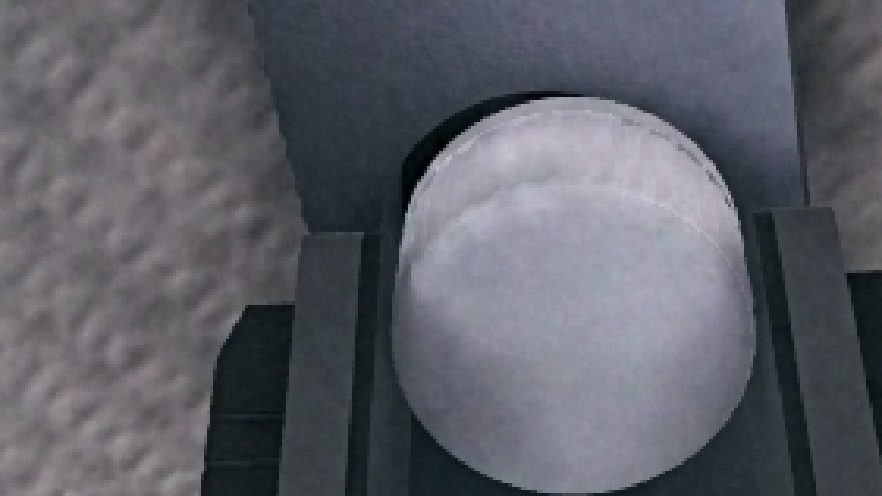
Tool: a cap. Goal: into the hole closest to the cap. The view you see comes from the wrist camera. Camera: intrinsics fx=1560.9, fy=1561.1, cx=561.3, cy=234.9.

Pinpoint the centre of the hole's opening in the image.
(549, 250)
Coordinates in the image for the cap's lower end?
(571, 253)
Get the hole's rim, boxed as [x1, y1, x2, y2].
[380, 92, 720, 394]
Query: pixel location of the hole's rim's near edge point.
(577, 94)
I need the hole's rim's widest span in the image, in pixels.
342 px
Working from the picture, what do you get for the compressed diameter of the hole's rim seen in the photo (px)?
299 px
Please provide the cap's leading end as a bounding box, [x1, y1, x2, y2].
[402, 95, 739, 395]
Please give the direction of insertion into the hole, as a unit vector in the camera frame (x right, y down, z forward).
[0.08, -0.46, 0.89]
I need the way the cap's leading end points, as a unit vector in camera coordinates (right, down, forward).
[-0.01, -0.45, 0.89]
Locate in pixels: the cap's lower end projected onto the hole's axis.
(548, 259)
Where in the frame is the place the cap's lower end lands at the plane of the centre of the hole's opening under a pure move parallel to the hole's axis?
(572, 244)
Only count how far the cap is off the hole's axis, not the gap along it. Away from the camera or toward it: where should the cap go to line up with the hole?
Away from it
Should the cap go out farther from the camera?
Yes
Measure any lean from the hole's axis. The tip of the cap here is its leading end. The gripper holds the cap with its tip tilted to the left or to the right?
The tip is tilted to the left.
